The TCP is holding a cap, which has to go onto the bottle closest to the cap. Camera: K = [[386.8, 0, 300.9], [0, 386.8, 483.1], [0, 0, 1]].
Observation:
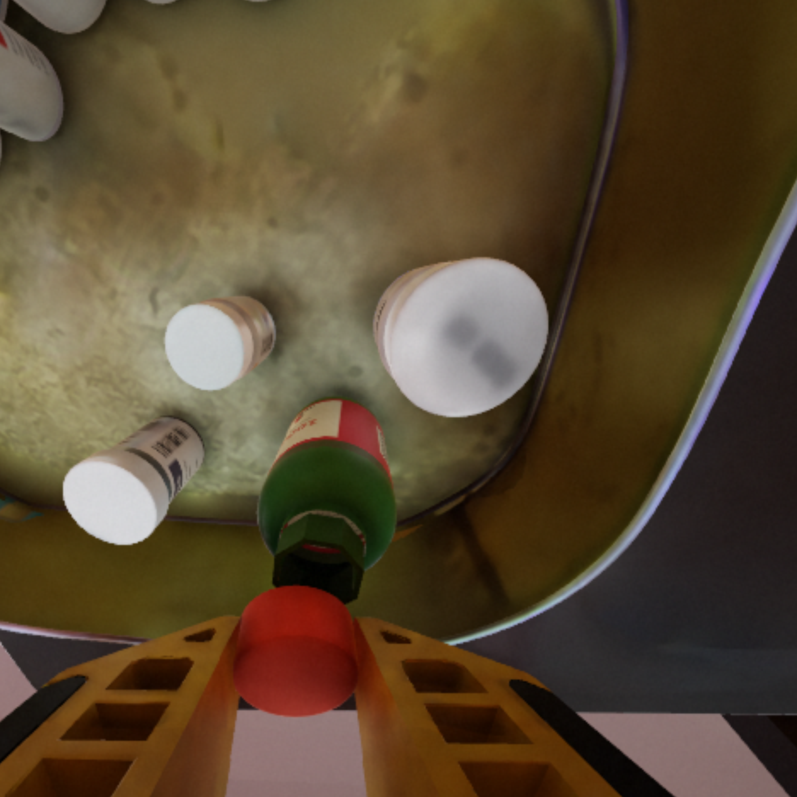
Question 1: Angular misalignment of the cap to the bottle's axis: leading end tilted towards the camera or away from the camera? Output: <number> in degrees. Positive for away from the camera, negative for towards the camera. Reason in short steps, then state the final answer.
Leading end at (296, 626)
10 mm back along its center line: (295, 662)
If it were straight, that would be at (290, 661)
The difference has a component of 0.1 px away from the camera
At about 3.0 px/mm, that's 0.1 / 3.0 = 0.0 mm
Its rear end leans asin(0.0 / 10) = 0° that way
Final answer: 0
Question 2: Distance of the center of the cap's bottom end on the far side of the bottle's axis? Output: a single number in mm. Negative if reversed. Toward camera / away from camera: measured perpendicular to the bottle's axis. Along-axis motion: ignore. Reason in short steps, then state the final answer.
Leading end at (296, 626), bottle at (316, 577)
Gap along the axis ≈ 2.6 mm
Pushed straight on, it lands at (297, 617)
Its miss has a component of 42.7 px away from the camera
Scale that way ≈ 3.08 px/mm
Offset = 42.7 / 3.08 = 13.9 mm
Final answer: 13.9
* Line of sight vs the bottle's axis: 41 degrees
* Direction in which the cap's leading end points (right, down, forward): [0.00, -0.48, 0.88]
